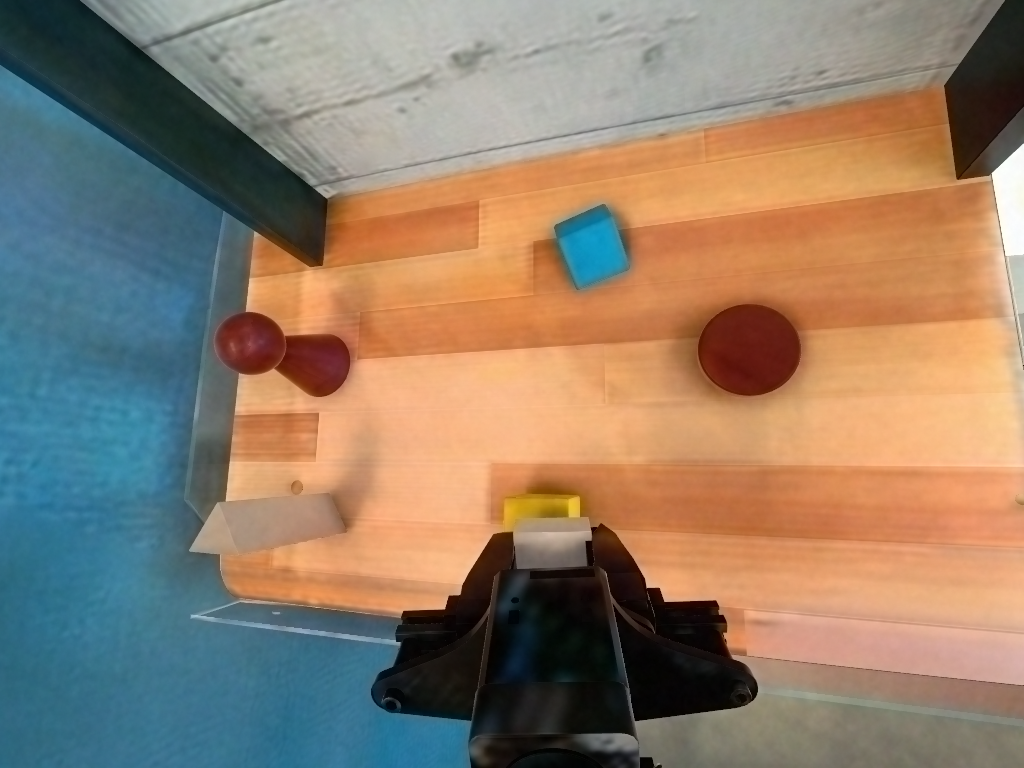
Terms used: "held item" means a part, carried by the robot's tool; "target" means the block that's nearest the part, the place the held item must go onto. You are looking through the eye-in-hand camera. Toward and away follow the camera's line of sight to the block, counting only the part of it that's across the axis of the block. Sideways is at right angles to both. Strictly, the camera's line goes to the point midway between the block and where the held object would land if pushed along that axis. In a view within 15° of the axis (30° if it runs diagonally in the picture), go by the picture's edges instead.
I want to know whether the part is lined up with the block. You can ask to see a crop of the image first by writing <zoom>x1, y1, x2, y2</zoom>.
<zoom>440, 460, 640, 660</zoom>
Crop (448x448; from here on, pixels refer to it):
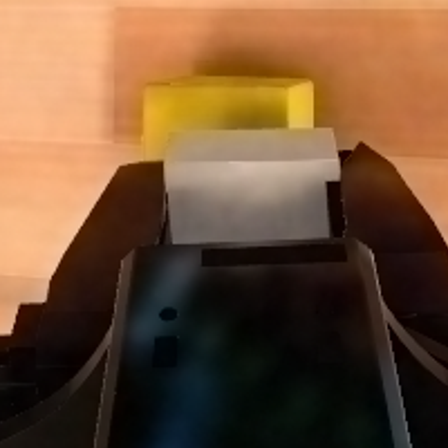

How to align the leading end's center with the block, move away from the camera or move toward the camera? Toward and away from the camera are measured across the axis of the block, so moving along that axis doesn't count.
away

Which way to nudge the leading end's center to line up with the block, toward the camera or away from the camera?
away

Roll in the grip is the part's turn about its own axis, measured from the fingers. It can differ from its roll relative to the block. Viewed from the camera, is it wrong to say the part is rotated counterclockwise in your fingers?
Yes

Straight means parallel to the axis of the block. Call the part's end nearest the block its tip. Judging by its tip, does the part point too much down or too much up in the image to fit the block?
up

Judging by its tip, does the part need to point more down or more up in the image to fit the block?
down

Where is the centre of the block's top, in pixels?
(213, 162)

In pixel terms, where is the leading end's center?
(253, 207)

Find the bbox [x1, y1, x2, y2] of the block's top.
[138, 81, 290, 249]

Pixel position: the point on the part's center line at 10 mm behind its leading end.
(254, 233)

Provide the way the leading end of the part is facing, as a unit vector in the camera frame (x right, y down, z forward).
[0.07, -0.10, 0.99]

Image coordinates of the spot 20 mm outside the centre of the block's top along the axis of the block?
(184, 176)

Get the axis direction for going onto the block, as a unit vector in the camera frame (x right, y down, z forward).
[0.30, 0.16, 0.94]

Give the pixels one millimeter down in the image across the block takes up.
5.4

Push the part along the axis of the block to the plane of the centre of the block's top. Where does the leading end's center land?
(267, 197)

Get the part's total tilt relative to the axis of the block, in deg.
20°
